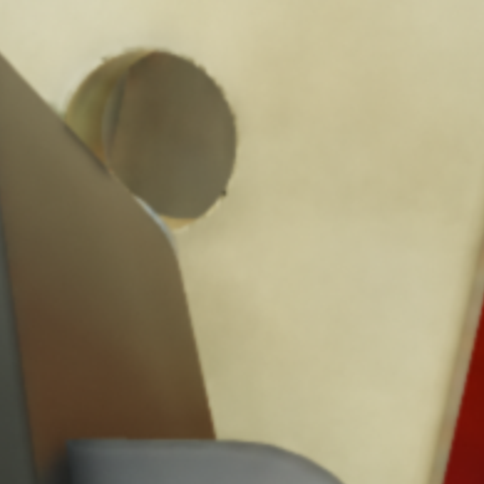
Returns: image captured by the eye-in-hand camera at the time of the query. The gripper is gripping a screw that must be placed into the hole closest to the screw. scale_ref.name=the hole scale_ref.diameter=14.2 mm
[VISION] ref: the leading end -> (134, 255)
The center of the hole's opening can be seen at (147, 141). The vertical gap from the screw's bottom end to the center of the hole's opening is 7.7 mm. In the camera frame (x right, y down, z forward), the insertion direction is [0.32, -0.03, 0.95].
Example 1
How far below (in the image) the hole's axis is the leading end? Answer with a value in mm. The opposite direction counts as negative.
8
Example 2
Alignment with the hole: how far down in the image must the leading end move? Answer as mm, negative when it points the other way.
-8
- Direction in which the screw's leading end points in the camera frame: [0.33, 0.03, 0.94]
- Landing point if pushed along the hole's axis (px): (164, 243)
